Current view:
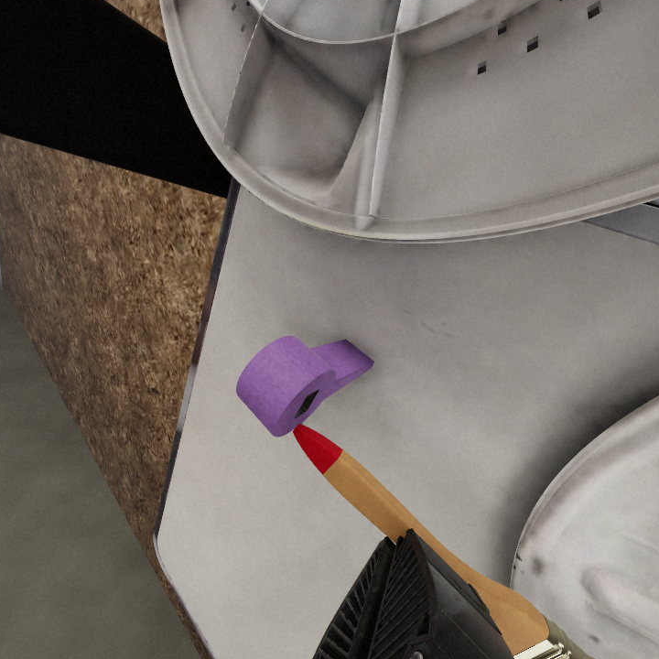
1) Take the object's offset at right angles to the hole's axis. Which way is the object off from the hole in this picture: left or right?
left
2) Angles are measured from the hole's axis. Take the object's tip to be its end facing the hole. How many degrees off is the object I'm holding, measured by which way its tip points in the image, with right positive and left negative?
-3°
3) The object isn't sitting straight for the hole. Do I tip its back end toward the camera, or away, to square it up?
Toward
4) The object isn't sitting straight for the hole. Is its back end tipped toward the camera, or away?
Away
